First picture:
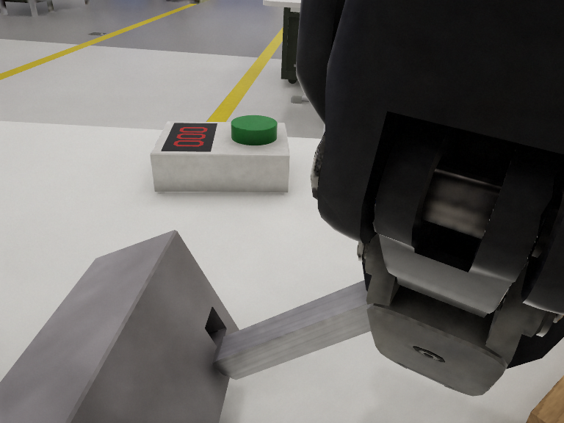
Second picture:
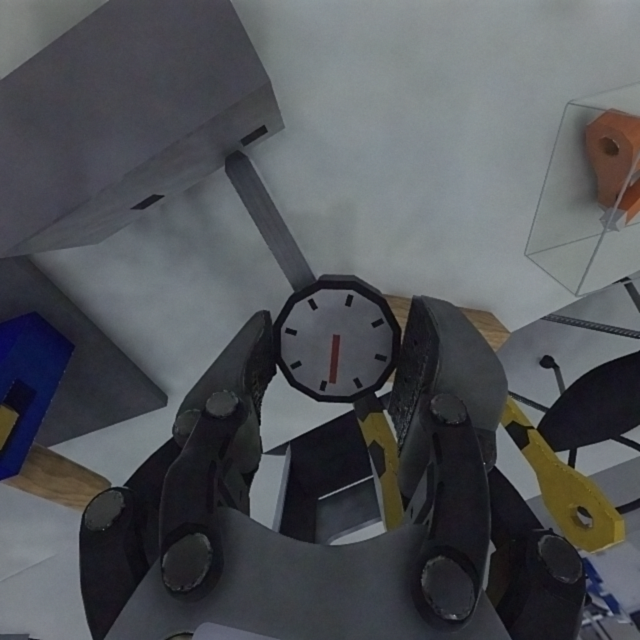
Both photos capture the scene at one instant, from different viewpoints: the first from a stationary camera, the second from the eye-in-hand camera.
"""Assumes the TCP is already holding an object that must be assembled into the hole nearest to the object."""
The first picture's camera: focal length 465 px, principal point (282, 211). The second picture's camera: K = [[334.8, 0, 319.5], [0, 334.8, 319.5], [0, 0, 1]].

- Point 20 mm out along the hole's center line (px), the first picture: (277, 311)
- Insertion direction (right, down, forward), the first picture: [-0.91, 0.32, 0.28]
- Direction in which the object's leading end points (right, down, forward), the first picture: [-0.86, 0.41, 0.31]
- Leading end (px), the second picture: (233, 155)
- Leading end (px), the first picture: (218, 362)
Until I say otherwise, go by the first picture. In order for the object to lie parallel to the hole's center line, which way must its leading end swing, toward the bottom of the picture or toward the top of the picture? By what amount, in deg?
Up, 5.6°
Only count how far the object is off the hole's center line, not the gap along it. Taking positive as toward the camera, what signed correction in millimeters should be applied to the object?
-4.0 mm
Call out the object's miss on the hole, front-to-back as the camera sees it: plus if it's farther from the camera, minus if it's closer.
-4.0 mm
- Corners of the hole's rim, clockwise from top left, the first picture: (212, 305), (226, 328), (220, 351), (204, 328)
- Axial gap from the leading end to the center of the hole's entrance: 0.5 mm
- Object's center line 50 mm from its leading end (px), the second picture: (307, 284)
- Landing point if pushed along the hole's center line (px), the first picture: (216, 362)
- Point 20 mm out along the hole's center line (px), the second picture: (285, 195)
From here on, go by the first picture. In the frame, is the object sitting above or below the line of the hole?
Below
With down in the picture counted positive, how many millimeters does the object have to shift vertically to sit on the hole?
-9.5 mm
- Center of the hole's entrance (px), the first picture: (216, 328)
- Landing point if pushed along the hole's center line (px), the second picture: (232, 153)
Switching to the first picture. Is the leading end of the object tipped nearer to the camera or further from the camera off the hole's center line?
Further
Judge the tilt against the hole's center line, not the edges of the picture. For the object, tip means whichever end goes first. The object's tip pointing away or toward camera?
away
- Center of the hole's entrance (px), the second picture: (253, 136)
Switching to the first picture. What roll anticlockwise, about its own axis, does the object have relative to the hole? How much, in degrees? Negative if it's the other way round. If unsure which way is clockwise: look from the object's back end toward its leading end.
3.0
